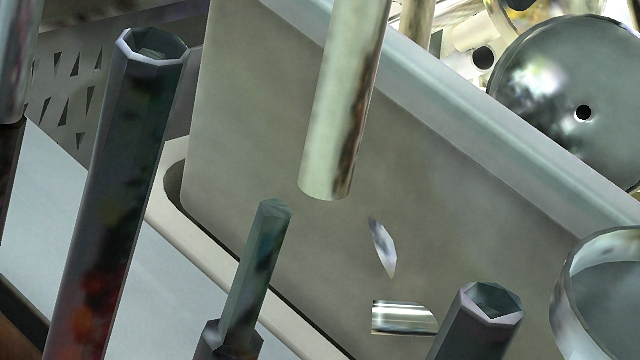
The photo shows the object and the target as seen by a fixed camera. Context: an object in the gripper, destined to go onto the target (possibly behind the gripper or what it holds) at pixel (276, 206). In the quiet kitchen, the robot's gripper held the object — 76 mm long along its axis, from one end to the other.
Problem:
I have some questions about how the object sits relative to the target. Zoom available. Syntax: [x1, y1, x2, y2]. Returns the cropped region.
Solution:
[210, 60, 420, 270]
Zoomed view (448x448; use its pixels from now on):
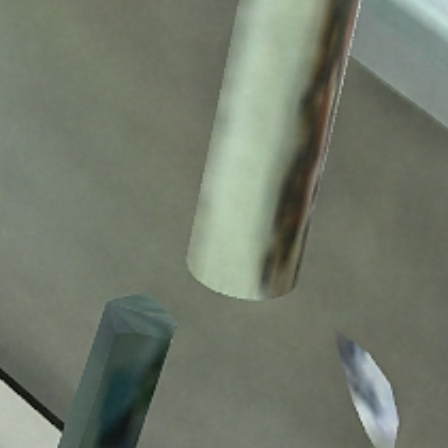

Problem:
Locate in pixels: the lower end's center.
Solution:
[242, 268]

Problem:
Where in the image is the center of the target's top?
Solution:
[141, 312]

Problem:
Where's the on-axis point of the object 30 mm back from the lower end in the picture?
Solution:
[294, 26]

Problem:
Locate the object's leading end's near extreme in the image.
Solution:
[234, 297]

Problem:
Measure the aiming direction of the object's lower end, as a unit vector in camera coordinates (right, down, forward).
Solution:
[-0.18, 0.84, 0.51]

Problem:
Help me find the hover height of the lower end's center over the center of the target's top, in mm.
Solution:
11 mm

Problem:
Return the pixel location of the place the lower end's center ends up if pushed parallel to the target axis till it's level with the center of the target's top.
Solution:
[218, 347]

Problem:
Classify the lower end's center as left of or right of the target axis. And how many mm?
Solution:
Right, 9 mm

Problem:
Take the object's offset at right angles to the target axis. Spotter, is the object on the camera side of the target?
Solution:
Yes

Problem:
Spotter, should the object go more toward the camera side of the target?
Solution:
No

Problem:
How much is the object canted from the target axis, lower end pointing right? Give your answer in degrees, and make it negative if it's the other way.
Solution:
4.6

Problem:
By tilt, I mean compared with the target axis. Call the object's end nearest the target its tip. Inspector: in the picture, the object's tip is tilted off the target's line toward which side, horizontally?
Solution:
Right

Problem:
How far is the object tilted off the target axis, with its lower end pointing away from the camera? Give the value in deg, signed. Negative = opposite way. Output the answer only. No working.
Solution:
-1.2

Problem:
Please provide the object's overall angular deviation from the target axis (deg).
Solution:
4.7 deg
